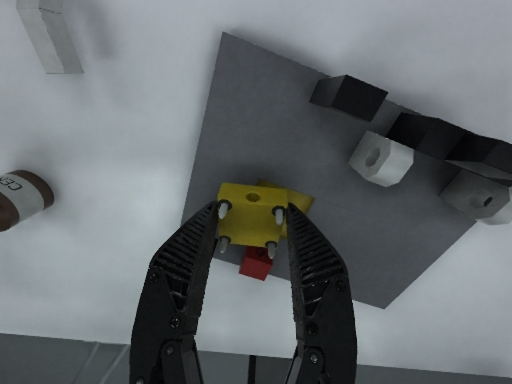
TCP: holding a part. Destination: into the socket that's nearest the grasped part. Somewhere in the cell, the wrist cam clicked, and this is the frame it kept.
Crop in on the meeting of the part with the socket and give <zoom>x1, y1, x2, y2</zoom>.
<zoom>180, 130, 390, 340</zoom>
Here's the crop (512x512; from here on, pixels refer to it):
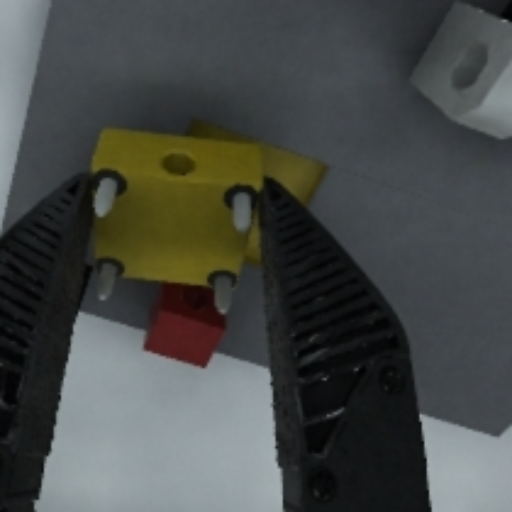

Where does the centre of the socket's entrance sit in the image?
(234, 201)

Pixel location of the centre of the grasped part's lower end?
(175, 190)

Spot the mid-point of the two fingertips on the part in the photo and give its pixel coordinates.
(176, 169)

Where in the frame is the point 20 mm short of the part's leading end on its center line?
(170, 238)

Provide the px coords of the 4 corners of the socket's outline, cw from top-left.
(192, 117), (331, 166), (271, 273), (147, 233)

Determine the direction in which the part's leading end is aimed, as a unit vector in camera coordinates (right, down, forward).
[0.07, -0.62, 0.78]

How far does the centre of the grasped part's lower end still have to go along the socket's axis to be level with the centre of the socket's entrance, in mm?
6.9 mm

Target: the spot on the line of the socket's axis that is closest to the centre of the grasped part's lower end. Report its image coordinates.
(235, 213)

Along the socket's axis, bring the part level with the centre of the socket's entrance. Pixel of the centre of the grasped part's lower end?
(177, 180)

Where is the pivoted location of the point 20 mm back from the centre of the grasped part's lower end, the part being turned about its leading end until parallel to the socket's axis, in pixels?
(170, 227)

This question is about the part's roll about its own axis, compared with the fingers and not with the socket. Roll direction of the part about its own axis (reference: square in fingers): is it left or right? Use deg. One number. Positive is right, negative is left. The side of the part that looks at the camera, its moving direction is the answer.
5

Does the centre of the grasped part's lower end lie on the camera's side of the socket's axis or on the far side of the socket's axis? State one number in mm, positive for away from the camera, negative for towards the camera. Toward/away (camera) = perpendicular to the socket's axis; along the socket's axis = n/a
-7.3

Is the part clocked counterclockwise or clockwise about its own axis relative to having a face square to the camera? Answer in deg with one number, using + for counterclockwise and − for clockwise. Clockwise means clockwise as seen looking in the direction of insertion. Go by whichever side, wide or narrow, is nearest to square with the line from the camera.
0

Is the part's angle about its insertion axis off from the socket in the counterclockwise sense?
Yes.

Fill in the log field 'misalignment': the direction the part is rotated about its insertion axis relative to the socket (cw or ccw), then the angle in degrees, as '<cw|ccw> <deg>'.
ccw 13

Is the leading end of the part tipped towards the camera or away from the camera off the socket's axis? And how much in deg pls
12° towards

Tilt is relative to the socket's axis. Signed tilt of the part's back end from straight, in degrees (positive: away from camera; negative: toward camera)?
+12°
